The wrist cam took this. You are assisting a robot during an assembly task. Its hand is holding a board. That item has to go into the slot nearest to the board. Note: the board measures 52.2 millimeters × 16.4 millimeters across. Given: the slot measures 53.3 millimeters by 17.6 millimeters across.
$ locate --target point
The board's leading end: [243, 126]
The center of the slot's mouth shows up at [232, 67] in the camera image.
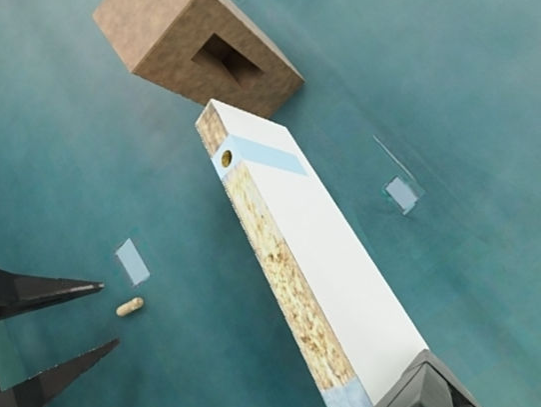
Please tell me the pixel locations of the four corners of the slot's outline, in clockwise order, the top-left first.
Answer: [214, 32], [265, 72], [245, 93], [190, 59]
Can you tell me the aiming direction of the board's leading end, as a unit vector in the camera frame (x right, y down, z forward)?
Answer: [-0.44, -0.75, 0.49]
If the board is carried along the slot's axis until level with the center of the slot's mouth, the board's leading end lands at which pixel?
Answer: [216, 89]
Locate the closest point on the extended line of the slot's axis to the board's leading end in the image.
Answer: [260, 104]
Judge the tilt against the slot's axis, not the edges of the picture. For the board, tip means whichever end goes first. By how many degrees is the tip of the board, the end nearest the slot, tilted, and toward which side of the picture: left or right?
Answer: 5° to the right
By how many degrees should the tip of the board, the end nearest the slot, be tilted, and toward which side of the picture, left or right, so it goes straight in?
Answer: 5° to the left
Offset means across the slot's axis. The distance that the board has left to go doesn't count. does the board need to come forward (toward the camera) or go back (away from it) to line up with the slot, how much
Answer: forward, 7.0 mm
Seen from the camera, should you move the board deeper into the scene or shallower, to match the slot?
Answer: Shallower
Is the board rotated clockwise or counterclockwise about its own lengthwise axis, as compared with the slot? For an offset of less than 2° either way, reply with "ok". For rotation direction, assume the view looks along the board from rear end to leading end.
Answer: Counterclockwise
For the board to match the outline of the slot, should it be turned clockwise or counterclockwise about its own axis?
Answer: Clockwise
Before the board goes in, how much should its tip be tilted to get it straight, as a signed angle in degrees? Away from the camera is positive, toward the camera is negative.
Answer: -16°
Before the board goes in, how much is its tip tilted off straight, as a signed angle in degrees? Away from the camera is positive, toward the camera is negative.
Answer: +16°
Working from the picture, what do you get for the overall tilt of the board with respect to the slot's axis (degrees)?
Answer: 17
